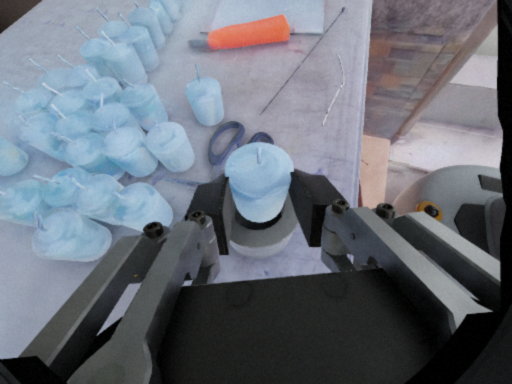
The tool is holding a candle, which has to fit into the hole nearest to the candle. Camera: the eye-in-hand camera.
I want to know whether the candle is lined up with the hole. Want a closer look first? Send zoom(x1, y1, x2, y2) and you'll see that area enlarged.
zoom(190, 120, 320, 250)
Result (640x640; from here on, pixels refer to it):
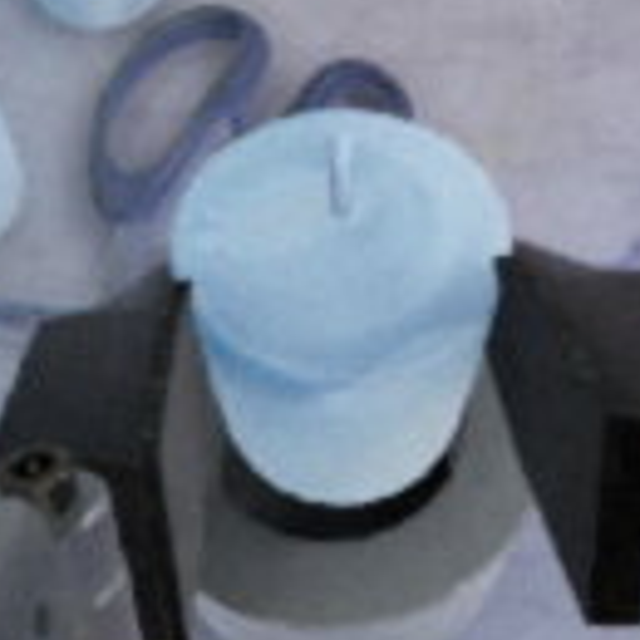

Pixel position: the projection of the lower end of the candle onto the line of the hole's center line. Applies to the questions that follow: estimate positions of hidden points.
(329, 397)

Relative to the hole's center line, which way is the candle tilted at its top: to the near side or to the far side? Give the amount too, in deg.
5° to the far side

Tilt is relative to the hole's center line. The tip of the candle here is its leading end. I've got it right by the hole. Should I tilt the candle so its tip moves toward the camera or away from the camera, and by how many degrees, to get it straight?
Tip away from the camera, 5°

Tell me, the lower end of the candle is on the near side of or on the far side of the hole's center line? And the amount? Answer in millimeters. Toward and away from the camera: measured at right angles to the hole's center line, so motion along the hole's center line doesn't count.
0.7 mm to the near side

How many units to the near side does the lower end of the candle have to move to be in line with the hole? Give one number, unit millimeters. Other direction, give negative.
-0.7

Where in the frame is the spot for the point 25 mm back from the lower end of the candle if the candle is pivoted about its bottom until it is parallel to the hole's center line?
(338, 324)

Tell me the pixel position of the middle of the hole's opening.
(329, 406)

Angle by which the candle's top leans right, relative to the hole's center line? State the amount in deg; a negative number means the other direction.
1

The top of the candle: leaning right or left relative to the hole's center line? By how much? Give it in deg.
1° right

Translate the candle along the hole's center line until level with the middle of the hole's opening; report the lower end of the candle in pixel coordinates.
(342, 410)

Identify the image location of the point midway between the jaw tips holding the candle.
(334, 261)

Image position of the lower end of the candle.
(342, 400)
